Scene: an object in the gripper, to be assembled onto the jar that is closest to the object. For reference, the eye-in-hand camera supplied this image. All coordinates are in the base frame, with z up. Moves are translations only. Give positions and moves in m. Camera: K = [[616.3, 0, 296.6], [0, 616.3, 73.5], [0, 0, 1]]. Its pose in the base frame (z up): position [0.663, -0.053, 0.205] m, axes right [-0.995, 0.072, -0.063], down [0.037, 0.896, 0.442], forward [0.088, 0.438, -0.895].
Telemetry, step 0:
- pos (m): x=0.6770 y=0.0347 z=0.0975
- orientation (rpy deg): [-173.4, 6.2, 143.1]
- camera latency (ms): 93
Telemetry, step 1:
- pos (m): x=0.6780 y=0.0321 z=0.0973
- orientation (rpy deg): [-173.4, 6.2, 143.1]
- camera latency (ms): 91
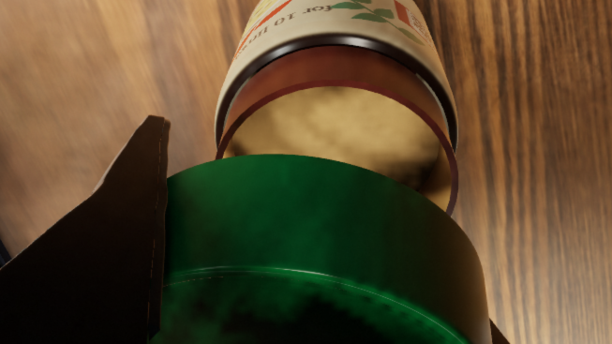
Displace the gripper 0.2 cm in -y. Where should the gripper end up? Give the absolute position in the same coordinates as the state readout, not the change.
x=0.6780 y=0.0301 z=0.0973
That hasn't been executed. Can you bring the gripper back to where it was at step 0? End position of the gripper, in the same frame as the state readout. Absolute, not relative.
x=0.6770 y=0.0347 z=0.0975
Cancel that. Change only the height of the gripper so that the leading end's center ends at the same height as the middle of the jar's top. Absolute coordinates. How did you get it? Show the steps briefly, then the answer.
Now at x=0.6780 y=0.0321 z=0.0973
Move by x=0.0000 y=0.0000 z=-0.0364
x: 0.6780 + 0.0000 = 0.6780
y: 0.0321 + 0.0000 = 0.0321
z: 0.0973 - 0.0364 = 0.0609
So: x=0.6780 y=0.0321 z=0.0609
